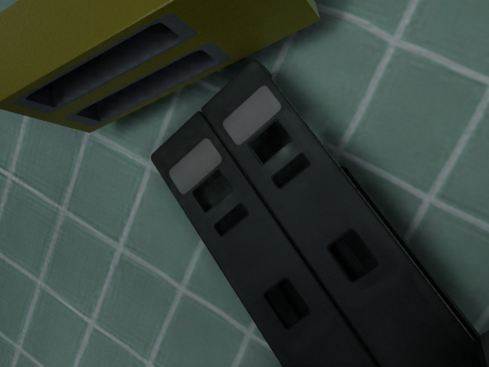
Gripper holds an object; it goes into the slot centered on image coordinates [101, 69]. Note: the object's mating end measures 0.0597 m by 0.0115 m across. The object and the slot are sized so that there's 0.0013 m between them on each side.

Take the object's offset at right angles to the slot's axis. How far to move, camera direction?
21.8 mm toward the camera.

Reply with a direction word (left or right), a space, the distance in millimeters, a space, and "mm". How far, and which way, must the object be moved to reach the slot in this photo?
left 34.2 mm

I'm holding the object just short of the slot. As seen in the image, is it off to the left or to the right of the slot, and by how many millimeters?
To the right, 34.2 mm

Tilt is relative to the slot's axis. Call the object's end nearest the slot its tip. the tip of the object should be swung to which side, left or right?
right

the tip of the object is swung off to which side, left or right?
left

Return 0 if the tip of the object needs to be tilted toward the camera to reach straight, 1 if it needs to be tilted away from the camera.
0
